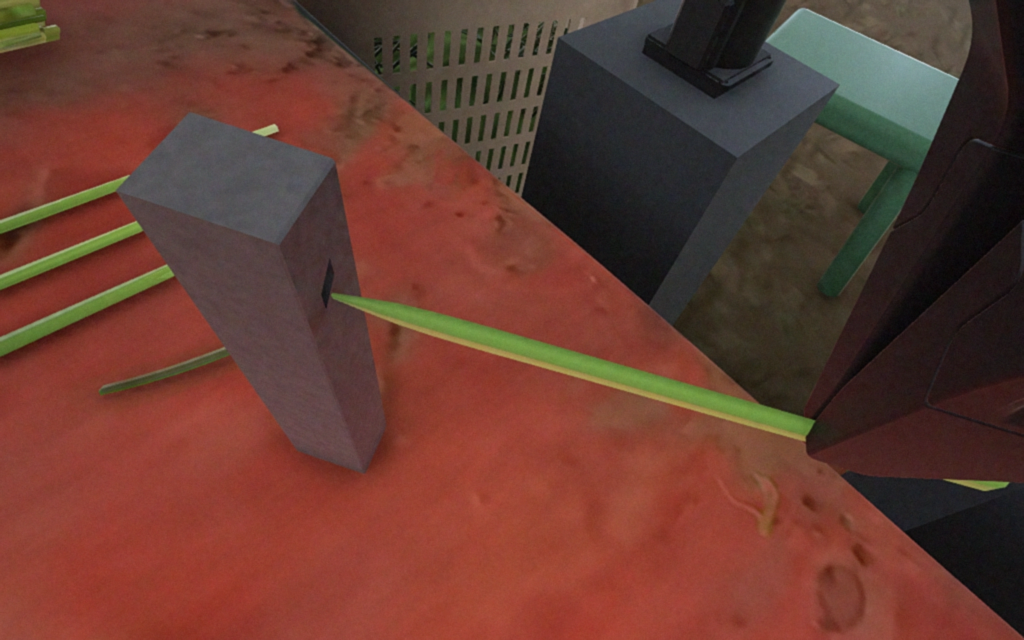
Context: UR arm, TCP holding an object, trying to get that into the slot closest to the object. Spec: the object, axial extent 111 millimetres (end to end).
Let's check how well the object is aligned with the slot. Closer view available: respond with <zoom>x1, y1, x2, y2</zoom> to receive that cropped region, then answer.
<zoom>280, 180, 510, 410</zoom>
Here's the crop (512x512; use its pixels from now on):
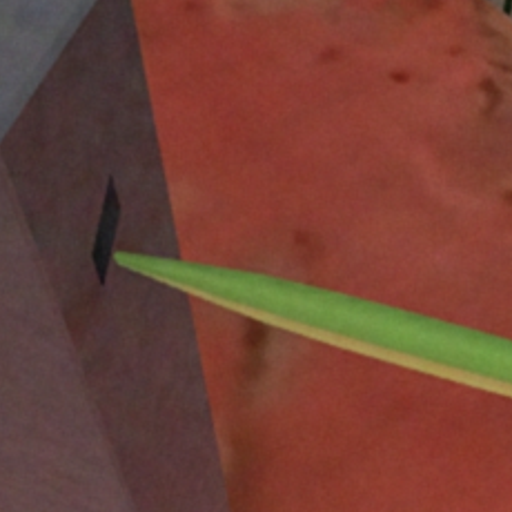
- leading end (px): (113, 256)
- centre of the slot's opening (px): (106, 232)
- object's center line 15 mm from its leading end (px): (295, 308)
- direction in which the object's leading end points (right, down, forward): [-0.96, -0.27, 0.10]
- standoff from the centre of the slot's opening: 0.4 mm
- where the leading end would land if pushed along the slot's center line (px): (107, 254)

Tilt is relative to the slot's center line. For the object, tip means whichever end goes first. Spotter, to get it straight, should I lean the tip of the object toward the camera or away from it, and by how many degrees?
Toward the camera, 4°

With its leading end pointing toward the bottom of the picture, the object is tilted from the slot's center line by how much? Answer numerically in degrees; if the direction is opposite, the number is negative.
3

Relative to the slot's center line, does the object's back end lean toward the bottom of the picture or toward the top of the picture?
up

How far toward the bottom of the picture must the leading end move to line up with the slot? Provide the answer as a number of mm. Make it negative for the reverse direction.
-1.6

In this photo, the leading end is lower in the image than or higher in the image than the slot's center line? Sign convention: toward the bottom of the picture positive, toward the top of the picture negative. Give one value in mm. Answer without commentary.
1.6

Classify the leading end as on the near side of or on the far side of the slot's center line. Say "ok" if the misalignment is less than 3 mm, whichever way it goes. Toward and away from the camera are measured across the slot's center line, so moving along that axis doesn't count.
ok
